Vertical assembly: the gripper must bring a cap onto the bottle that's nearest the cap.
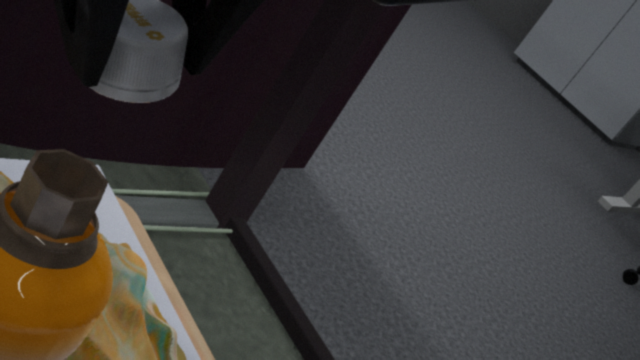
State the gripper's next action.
Tilt the cap's rear end 13 degrees right and 8 degrees to the far side, pivoting on its lower end. Shift the cap 2.8 mm left and 9.6 mm to the near side. Then guide it straight on.
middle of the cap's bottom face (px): [128, 72]
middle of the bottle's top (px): [68, 174]
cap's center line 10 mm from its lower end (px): [133, 44]
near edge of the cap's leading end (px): [117, 100]
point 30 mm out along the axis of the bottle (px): [104, 99]
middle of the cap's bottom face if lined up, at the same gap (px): [113, 81]
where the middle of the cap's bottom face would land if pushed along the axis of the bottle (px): [84, 162]
